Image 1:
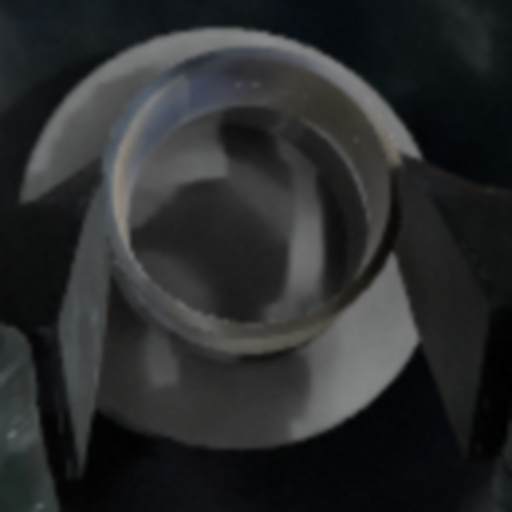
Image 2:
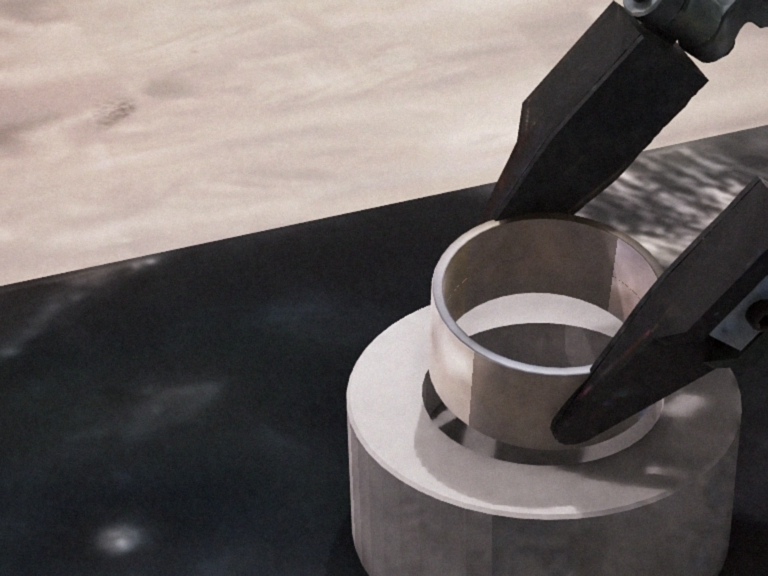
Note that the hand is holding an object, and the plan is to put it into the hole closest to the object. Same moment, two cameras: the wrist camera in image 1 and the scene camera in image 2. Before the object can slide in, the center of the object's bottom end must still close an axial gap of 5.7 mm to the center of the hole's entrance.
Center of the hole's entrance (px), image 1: (239, 226)
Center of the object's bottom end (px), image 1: (248, 219)
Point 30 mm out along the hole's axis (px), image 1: (282, 174)
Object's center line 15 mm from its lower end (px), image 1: (251, 193)
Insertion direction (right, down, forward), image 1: [-0.15, 0.31, 0.94]
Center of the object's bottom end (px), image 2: (543, 365)
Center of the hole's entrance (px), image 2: (542, 390)
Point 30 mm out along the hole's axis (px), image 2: (546, 257)
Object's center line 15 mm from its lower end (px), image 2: (550, 307)
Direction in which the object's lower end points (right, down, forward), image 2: [-0.02, 0.73, 0.68]
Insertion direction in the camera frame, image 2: [0.02, 0.84, 0.55]
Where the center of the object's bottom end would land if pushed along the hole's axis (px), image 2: (543, 389)
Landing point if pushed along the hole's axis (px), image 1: (241, 227)
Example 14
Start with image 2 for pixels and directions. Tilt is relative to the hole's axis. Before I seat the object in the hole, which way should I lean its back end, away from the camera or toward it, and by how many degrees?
Away from the camera, by 10 degrees.
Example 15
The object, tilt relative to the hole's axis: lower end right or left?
Left
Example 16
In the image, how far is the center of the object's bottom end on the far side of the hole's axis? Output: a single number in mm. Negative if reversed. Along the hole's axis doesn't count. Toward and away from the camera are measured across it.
+0.4
